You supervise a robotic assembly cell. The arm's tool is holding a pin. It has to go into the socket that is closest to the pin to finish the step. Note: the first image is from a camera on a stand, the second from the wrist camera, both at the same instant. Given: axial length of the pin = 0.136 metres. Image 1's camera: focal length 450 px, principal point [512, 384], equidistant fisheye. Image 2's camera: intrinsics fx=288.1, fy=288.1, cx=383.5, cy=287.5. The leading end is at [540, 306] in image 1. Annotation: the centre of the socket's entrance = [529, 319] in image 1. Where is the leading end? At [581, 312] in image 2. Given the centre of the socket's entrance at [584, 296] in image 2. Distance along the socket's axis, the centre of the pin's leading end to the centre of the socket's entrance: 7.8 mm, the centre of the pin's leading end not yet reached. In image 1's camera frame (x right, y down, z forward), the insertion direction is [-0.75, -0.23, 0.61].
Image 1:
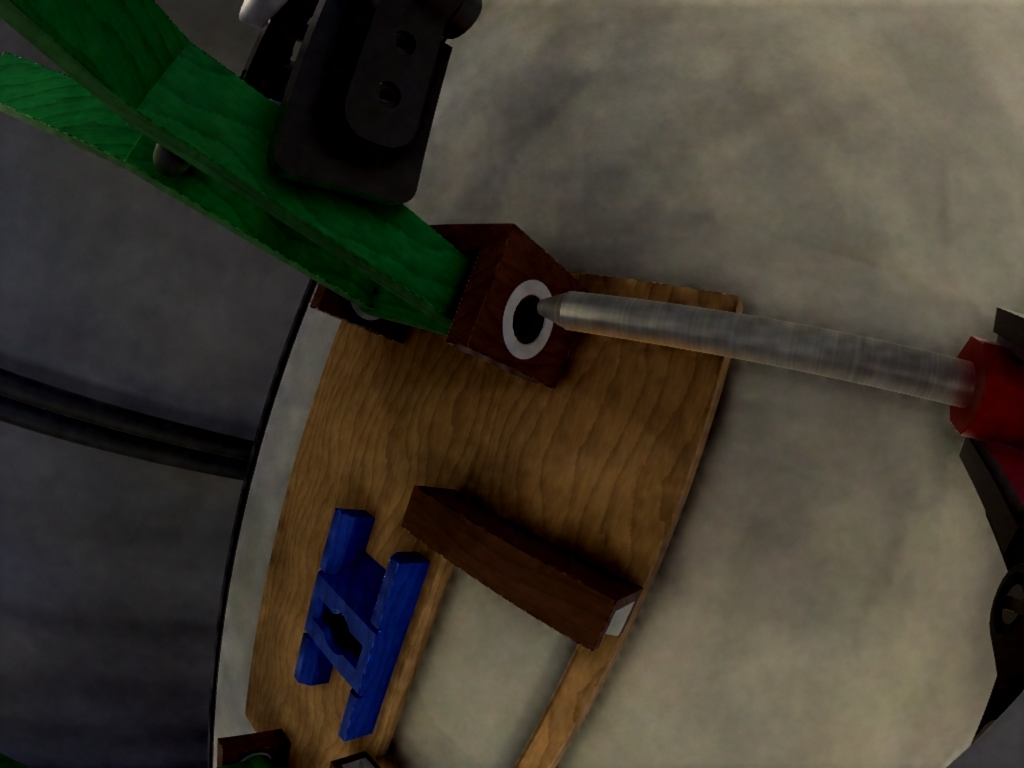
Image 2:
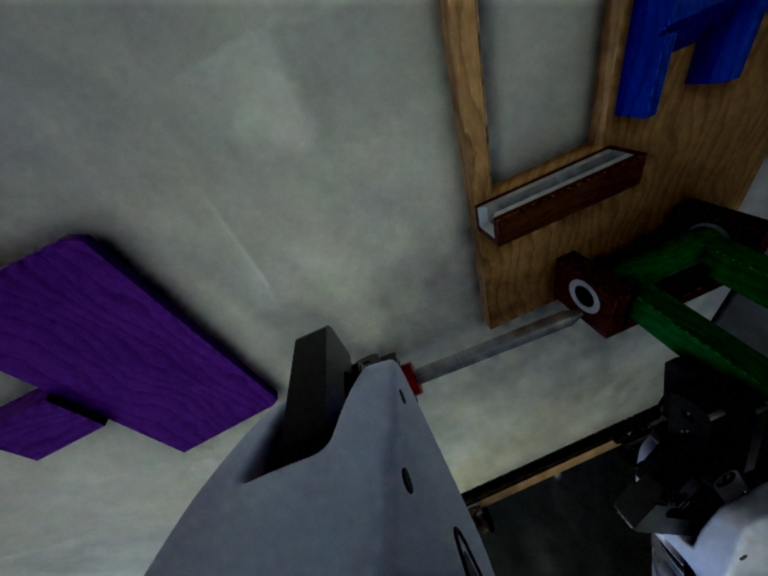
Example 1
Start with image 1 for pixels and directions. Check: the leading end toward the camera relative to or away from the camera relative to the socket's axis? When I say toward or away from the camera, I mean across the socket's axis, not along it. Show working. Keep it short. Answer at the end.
Image 1: leading end at [540, 306], socket at [529, 319]
Image 2: leading end at [581, 312], socket at [584, 296]
Let g be the gap along the axis, d the offset away from image 1's camera, and s the offset downward in image 1
s ≈ -3.6 mm
In image 1 it looks 2.0 mm out along the axis: 0.79 g + 0.61 d + 0.01 s = 2.0
In image 2 it looks 7.1 mm across the axis (down is positive): -0.65 d - 0.76 s = 7.1
Solving: g = 7.8 mm, d = -6.7 mm
Answer: toward

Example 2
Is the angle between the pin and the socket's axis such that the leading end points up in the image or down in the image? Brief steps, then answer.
Leading end at [540, 306]
50 mm back along its center line: [756, 339]
If it were straight, that would be at [752, 347]
The difference has a component of 9.4 px up in the image
At about 5.22 px/mm, that's 9.4 / 5.22 = 1.8 mm
Its tail end leans asin(1.8 / 50) = 2° that way, so its leading end points down in the image
Answer: down

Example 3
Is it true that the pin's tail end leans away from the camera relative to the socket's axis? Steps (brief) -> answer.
Leading end at [540, 306]
50 mm back along its center line: [756, 339]
If it were straight, that would be at [752, 347]
The difference has a component of 4.5 px away from the camera
At about 0.81 px/mm, that's 4.5 / 0.81 = 5.6 mm
Its tail end leans asin(5.6 / 50) = 6° that way, so its leading end points toward the camera
Answer: yes
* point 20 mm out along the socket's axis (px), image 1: [595, 332]
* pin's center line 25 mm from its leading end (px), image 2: [536, 330]
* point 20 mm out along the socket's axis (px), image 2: [551, 310]
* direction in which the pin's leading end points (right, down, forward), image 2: [0.91, -0.40, -0.12]
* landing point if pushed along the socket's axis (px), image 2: [594, 306]
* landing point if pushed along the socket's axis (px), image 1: [515, 303]

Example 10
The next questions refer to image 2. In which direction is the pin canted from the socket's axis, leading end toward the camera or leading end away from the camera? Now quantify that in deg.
toward, 6 deg
